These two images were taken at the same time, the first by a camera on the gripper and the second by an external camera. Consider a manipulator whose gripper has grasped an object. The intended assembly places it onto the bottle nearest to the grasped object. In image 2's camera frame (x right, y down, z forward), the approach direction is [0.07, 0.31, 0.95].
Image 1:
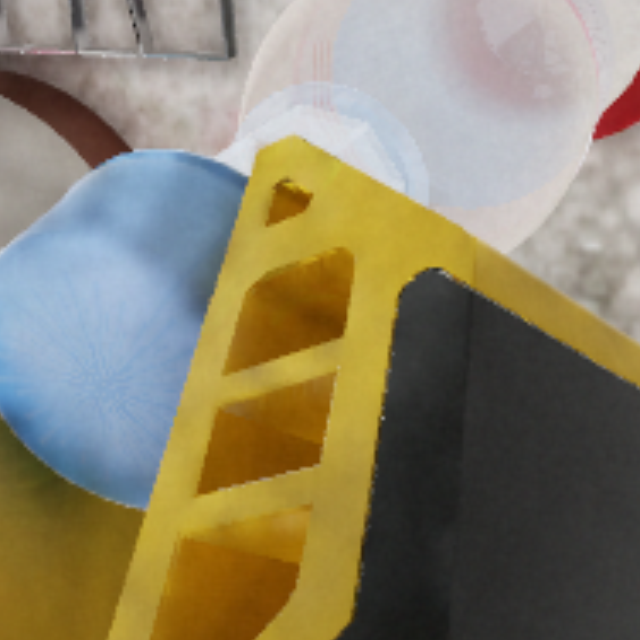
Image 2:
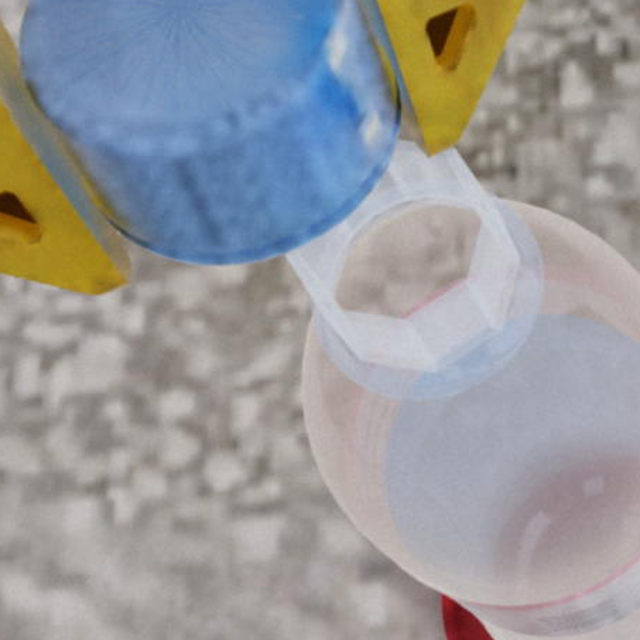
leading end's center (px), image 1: (194, 285)
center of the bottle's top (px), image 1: (278, 225)
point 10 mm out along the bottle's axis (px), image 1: (248, 249)
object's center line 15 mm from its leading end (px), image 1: (123, 363)
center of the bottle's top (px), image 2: (390, 230)
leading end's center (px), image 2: (246, 135)
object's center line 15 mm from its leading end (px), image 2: (195, 36)
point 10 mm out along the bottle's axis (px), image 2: (367, 195)
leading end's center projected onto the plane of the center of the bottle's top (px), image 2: (347, 269)
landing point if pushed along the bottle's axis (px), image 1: (313, 193)
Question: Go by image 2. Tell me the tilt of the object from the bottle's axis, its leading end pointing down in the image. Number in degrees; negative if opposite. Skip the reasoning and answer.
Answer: +9
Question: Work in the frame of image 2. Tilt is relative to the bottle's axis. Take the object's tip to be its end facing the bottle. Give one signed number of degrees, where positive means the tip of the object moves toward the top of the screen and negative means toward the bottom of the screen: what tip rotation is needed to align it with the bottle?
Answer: 9
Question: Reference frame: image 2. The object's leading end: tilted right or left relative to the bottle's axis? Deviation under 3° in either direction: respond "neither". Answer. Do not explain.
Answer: neither
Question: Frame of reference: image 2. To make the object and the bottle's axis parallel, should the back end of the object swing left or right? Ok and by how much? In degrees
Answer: left, 1°
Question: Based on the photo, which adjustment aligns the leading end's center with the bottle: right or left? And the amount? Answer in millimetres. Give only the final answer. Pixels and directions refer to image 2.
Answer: right, 5.0 mm
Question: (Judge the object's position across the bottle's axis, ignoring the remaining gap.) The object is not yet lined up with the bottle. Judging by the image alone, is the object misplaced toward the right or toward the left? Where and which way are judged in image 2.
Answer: Toward the left
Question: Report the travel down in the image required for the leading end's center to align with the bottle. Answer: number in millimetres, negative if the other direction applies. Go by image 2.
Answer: -5.1
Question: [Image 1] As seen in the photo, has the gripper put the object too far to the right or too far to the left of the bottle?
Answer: It has put it too far to the right.
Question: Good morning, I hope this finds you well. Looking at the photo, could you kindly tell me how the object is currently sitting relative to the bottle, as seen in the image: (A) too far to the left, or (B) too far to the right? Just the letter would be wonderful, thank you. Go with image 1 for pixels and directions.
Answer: B
